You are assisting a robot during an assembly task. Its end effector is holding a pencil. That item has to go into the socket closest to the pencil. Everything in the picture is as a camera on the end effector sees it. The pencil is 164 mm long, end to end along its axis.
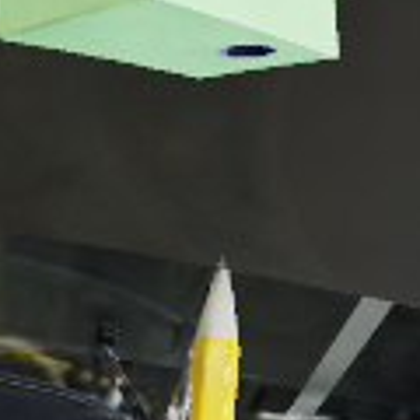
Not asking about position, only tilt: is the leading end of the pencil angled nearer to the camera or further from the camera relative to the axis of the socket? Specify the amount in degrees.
0 degrees
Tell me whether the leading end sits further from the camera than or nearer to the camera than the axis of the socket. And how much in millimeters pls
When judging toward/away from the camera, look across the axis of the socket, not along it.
Hard to tell from this view: somewhere between 5.0 mm nearer and 6.0 mm further. A closer look or another angle would help.
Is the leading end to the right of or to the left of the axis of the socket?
left
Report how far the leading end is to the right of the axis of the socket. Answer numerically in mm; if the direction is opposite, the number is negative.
-5.3
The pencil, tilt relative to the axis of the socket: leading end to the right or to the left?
right
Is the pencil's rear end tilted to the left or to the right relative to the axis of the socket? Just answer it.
left
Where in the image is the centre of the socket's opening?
(246, 51)
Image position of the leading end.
(223, 254)
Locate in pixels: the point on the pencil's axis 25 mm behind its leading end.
(211, 404)
